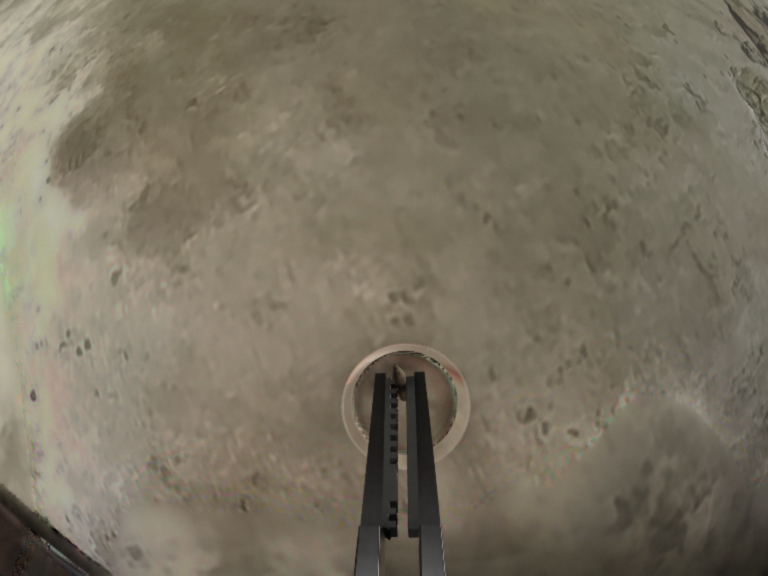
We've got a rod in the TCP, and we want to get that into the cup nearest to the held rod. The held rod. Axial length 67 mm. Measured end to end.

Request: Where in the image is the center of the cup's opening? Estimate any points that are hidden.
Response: [406, 407]
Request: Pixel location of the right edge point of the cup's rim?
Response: [468, 405]
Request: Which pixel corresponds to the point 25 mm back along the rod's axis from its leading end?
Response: [402, 388]
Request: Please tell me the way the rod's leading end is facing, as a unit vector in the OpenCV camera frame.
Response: [0.09, 0.41, 0.91]
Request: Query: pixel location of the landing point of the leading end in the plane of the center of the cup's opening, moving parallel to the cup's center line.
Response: [404, 396]
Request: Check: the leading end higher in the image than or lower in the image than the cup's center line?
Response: higher
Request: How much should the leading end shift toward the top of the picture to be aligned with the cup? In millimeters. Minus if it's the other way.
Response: -4.9
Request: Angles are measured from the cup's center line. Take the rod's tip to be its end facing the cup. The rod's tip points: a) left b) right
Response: b
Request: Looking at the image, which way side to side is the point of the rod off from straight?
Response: Right
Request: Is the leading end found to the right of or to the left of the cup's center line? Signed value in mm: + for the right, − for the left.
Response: -0.8
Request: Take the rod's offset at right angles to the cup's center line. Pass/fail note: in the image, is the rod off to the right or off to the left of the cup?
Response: Off to the left
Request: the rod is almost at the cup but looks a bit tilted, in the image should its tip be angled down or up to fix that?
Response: its tip should be angled up.
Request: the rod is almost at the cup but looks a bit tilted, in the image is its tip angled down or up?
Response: its tip is angled down.
